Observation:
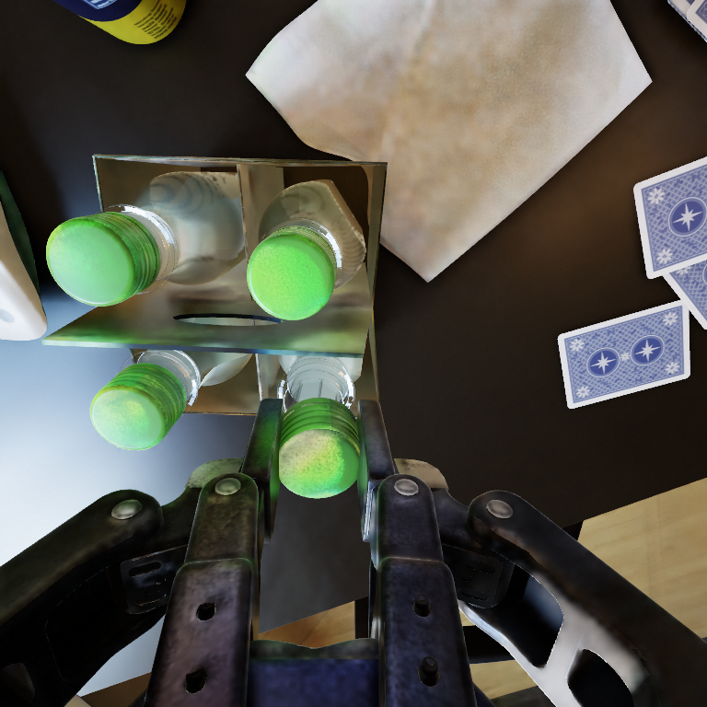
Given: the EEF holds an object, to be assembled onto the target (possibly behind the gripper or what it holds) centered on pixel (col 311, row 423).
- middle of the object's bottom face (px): [318, 431]
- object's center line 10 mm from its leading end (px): [318, 450]
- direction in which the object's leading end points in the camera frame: [-0.09, -0.41, 0.91]
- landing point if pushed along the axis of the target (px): [319, 423]
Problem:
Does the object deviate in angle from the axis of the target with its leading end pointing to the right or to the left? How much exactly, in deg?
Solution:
5 degrees left
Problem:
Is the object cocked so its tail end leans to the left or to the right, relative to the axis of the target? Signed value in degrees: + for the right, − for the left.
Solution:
5
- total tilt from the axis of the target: 5 degrees
